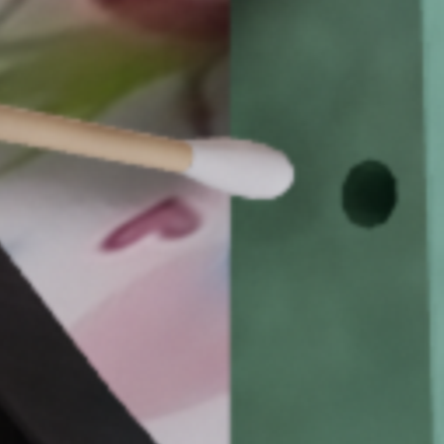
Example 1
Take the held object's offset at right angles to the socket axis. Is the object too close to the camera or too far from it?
Too far
